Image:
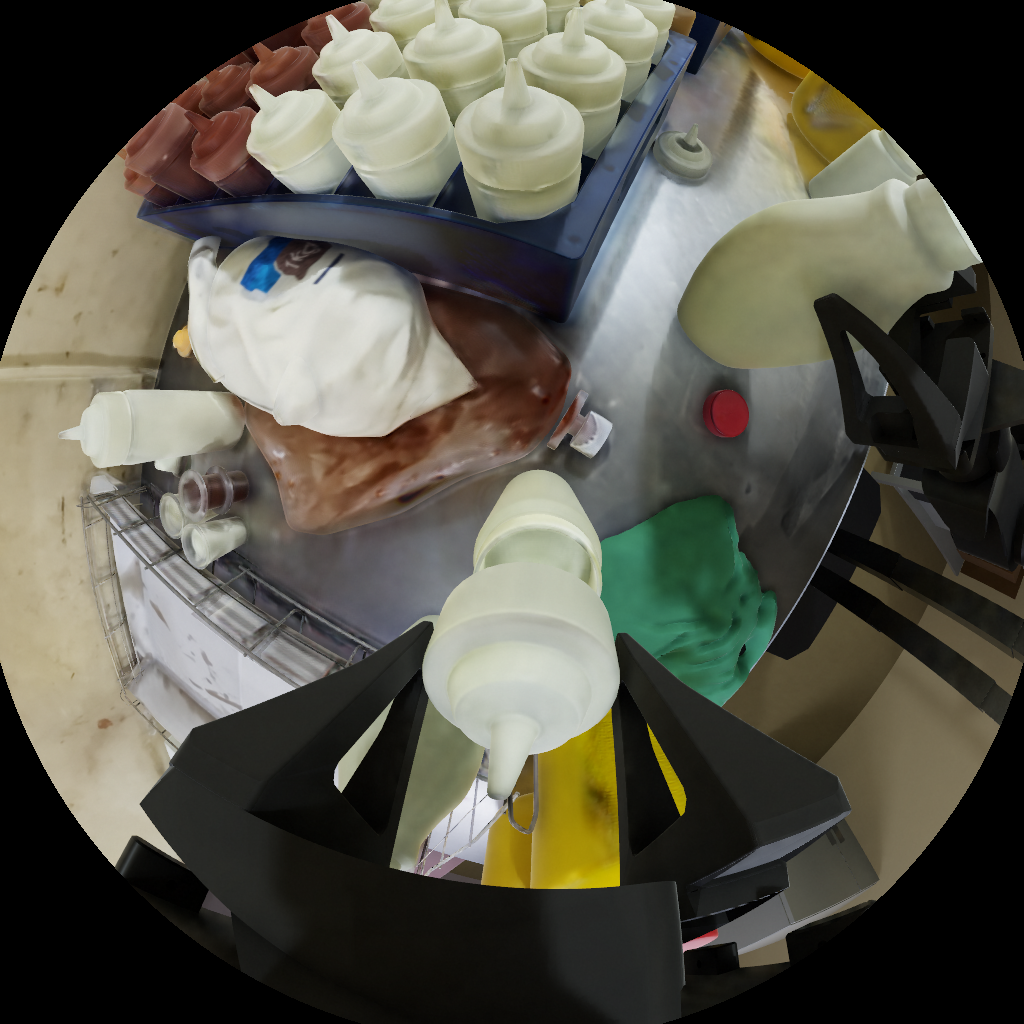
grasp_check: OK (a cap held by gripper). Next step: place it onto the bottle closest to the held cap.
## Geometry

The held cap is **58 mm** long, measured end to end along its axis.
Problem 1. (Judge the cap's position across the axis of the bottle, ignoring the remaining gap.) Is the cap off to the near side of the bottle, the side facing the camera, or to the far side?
far
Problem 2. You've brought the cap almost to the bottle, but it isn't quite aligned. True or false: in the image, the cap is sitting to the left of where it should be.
True
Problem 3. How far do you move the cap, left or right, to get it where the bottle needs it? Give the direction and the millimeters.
3.5 mm right
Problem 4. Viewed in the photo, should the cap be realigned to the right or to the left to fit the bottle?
Right
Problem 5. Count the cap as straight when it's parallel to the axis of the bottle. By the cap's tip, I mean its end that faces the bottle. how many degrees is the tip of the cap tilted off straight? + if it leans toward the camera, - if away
+6.7°
